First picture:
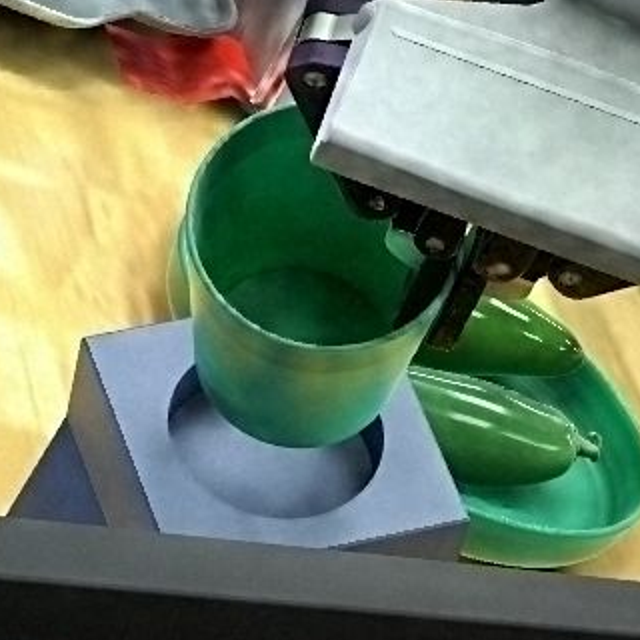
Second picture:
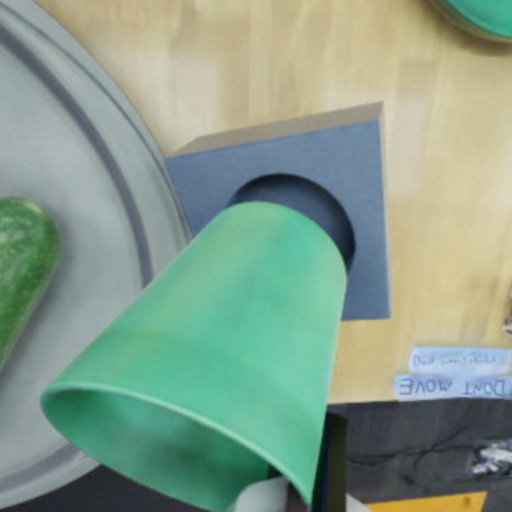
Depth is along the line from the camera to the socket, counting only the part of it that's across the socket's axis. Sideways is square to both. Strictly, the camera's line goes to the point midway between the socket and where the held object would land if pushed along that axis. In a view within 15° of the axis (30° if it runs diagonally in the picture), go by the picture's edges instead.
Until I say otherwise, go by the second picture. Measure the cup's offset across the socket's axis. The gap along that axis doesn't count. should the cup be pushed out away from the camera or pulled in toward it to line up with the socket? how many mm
pushed out away from the camera, 5 mm
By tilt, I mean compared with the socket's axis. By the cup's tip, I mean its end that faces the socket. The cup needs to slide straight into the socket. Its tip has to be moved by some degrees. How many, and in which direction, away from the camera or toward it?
12.2 degrees, away from the camera.
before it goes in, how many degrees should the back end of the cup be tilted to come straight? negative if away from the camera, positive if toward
+12.2°
